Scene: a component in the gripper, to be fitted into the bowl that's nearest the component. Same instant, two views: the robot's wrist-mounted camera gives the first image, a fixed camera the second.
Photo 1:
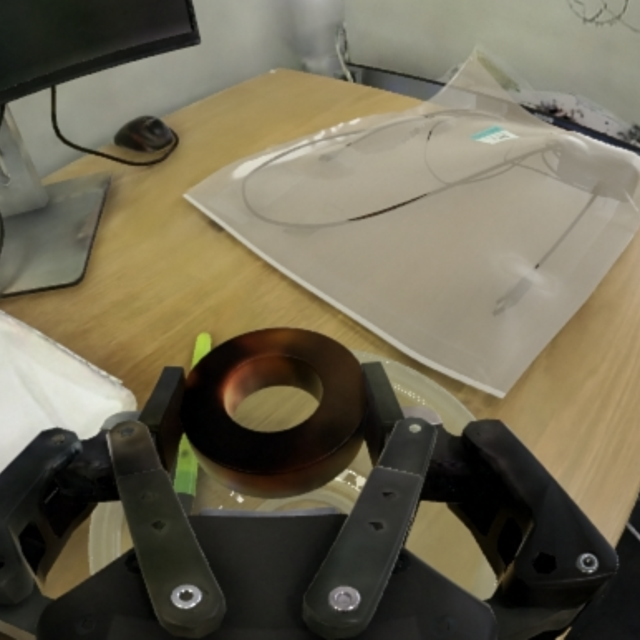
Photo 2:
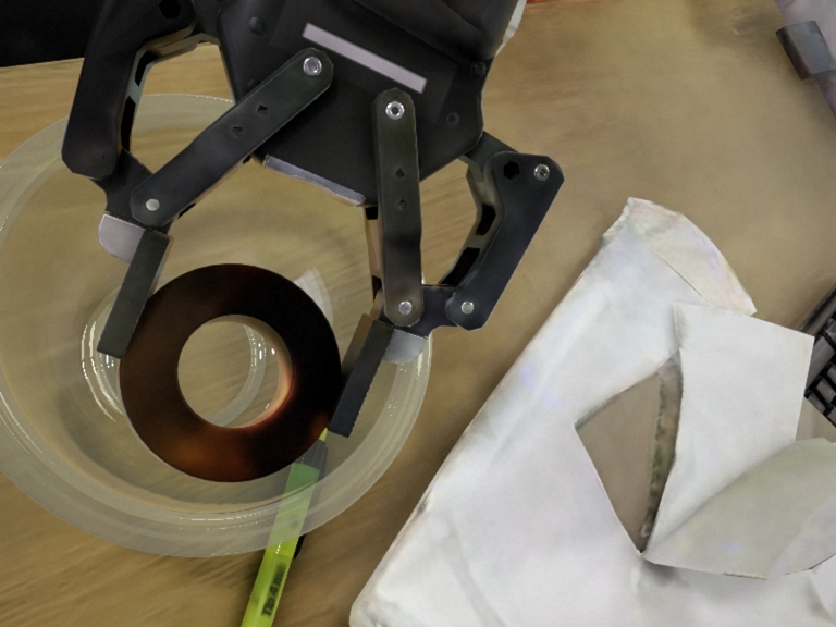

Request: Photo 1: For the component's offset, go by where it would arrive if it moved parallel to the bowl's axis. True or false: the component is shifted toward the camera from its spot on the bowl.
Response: False
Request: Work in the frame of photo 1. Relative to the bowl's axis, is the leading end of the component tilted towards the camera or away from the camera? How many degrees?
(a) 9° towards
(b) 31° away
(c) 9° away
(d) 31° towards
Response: a
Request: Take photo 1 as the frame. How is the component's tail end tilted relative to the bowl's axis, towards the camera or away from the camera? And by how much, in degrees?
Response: away, 9°
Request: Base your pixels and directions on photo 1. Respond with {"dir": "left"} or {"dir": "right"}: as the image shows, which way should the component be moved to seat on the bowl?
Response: {"dir": "right"}
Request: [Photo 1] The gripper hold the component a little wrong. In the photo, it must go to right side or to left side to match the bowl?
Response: Right side
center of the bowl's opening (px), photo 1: [302, 523]
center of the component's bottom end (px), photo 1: [277, 421]
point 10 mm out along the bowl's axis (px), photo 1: [301, 517]
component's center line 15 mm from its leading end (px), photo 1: [273, 396]
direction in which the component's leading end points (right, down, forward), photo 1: [0.15, 0.85, 0.50]
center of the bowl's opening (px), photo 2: [219, 303]
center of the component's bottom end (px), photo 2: [226, 374]
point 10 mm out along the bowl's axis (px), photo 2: [226, 295]
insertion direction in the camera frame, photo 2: [-0.46, 0.28, 0.84]
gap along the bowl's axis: 0.029 m
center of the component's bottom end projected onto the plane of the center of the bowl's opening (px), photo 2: [206, 391]
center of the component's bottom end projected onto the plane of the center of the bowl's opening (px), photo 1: [284, 450]
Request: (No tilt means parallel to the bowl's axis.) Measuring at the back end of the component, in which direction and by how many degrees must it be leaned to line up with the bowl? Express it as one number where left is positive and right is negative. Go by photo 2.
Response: -2°
